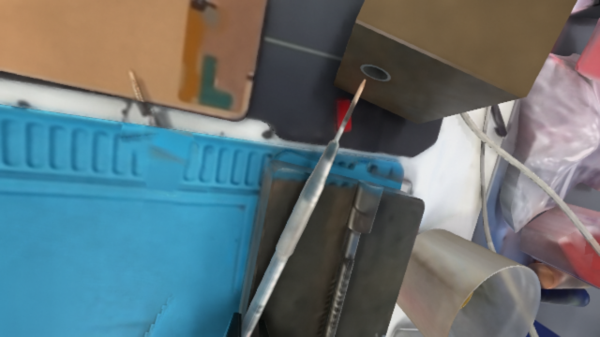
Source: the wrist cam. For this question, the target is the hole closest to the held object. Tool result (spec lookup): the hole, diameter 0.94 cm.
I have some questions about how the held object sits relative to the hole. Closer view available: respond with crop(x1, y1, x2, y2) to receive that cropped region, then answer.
crop(280, 20, 410, 150)
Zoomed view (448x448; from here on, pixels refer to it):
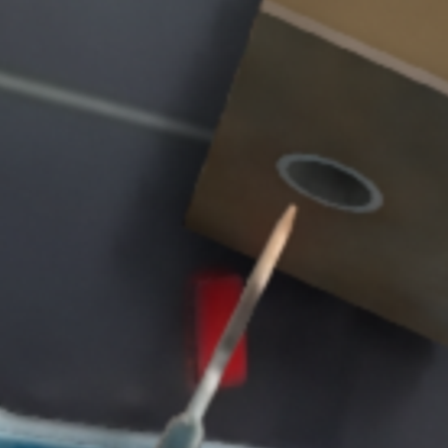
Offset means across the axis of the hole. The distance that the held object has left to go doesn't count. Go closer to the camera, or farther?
Farther.
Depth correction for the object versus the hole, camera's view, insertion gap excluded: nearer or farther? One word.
farther
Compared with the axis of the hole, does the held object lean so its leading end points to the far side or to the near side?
Near side
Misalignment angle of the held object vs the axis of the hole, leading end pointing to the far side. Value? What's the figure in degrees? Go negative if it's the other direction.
-4
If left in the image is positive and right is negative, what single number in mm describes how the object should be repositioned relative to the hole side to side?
-2.3 mm
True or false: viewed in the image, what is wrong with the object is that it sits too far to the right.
False
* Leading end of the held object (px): (294, 205)
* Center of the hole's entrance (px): (328, 183)
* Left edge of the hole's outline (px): (286, 166)
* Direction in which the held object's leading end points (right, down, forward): [0.41, -0.90, -0.15]
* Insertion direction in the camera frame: [0.42, -0.91, -0.08]
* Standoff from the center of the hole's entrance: 4.8 mm
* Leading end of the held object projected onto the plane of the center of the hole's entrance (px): (314, 161)
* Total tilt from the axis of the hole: 4°
